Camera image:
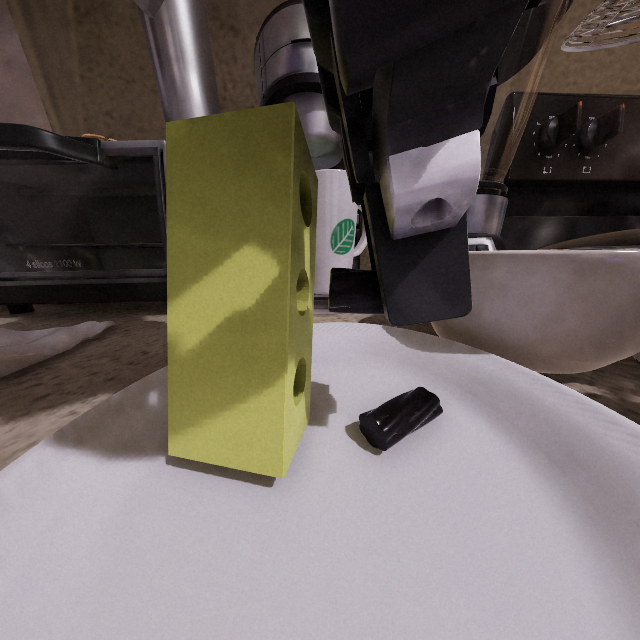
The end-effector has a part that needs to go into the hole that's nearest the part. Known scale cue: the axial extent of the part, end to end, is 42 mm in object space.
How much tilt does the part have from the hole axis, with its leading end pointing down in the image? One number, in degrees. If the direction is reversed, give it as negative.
-1.5

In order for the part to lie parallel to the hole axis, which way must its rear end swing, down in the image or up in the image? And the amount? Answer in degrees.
Up, 1.5 deg

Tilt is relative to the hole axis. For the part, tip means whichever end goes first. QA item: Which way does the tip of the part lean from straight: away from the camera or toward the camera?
The tip leans 3.0° toward the camera.

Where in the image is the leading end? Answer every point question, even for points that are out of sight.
(327, 290)

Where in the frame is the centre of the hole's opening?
(303, 293)

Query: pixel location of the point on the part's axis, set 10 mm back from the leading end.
(354, 291)

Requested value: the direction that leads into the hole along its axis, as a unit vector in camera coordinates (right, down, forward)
[-0.98, -0.05, 0.18]

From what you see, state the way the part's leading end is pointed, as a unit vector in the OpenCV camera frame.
[-0.99, -0.07, 0.13]

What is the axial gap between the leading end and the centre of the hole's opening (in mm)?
9.7 mm

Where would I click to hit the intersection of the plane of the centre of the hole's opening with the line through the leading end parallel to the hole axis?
(302, 289)

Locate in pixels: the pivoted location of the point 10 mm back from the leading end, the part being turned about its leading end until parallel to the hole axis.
(354, 290)

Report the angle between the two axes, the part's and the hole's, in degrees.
3.3 deg
